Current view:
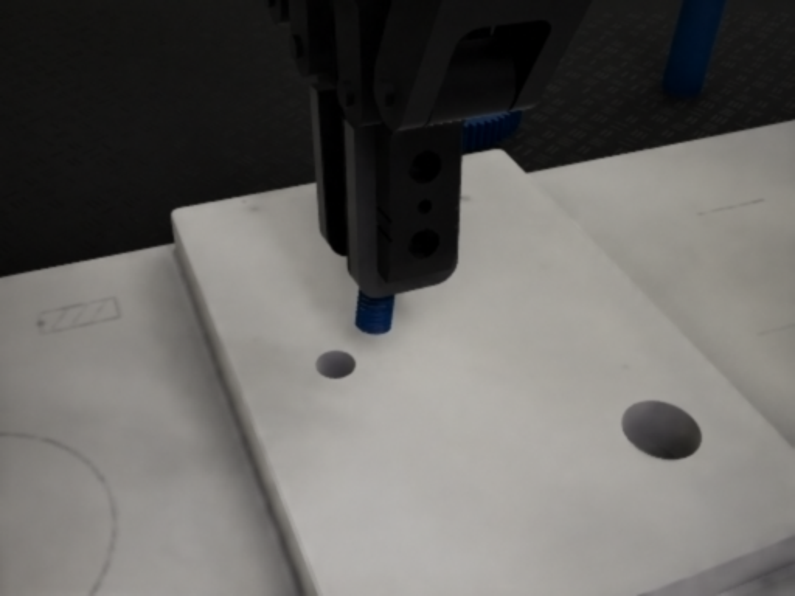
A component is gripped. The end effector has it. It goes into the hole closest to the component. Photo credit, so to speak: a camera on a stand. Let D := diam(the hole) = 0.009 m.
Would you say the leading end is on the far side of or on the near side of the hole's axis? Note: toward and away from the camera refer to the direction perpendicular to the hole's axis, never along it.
far side

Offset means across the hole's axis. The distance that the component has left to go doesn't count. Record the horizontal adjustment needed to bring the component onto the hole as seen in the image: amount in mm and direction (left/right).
8.4 mm left

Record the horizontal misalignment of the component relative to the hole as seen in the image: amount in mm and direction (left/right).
8.4 mm right

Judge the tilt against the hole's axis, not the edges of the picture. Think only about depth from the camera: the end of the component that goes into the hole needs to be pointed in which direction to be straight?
Away from the camera
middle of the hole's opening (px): [335, 363]
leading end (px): [372, 325]
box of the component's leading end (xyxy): [354, 316, 391, 335]
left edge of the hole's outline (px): [315, 363]
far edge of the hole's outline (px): [335, 350]
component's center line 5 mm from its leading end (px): [374, 306]
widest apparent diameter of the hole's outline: 39 px
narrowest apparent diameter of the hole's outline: 27 px
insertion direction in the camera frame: [-0.04, 0.77, 0.64]
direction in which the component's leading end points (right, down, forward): [-0.09, 0.88, 0.47]

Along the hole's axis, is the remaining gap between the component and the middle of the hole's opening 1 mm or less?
no
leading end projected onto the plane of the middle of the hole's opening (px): [372, 356]
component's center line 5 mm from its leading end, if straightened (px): [373, 308]
